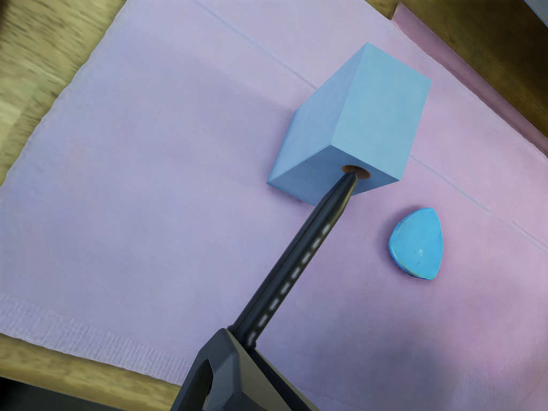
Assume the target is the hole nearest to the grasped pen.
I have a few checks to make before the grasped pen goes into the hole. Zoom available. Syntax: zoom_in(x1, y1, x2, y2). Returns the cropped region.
zoom_in(270, 130, 420, 280)
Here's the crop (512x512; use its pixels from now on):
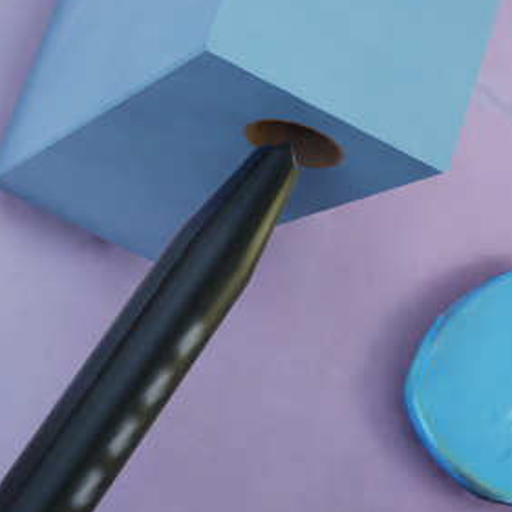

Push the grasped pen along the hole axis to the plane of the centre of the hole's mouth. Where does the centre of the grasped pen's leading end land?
(296, 125)

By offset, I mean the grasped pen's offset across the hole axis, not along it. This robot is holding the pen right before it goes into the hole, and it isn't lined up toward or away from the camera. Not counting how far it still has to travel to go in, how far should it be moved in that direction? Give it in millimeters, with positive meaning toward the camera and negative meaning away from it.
-6 mm

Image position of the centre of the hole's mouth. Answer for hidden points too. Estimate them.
(293, 144)

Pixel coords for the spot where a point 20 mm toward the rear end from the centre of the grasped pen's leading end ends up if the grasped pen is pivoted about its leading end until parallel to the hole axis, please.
(237, 297)

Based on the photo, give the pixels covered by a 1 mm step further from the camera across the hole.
3.1

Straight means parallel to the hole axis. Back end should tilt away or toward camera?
toward

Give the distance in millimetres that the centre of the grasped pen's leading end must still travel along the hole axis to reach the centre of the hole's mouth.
2 mm

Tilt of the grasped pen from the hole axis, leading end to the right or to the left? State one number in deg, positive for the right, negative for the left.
15

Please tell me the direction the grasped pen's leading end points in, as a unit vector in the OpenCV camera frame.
[0.57, -0.81, 0.13]

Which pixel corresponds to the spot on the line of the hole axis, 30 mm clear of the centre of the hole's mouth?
(215, 371)
